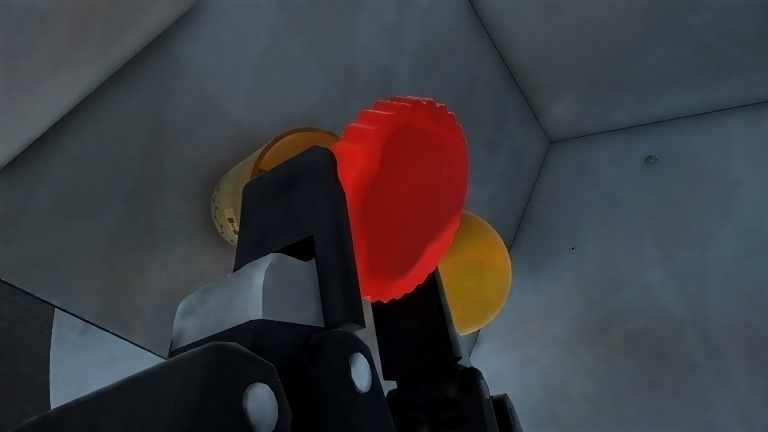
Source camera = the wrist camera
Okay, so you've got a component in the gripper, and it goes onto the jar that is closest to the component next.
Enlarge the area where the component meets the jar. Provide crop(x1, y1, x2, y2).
crop(170, 0, 580, 410)
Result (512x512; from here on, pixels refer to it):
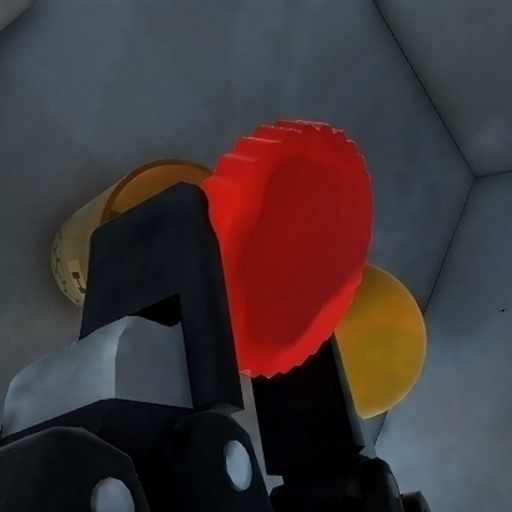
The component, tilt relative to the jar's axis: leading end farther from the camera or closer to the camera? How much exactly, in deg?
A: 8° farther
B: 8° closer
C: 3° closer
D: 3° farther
B
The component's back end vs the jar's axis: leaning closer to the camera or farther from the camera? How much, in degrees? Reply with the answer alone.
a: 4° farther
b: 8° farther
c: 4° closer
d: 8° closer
b
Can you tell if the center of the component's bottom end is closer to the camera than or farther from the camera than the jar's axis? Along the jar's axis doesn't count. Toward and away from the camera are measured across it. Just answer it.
farther
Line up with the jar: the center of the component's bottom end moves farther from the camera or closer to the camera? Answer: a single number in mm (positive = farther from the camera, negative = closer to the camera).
-1.5
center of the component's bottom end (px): (276, 248)
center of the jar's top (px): (186, 247)
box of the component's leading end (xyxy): [177, 119, 346, 363]
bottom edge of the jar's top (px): (198, 335)
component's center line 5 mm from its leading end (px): (295, 254)
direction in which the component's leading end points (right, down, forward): [-0.74, -0.27, 0.62]
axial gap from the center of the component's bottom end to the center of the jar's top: 32.5 mm
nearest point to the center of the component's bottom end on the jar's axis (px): (269, 235)
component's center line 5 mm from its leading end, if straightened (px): (293, 246)
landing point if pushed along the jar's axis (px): (193, 257)
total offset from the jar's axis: 3.0 mm
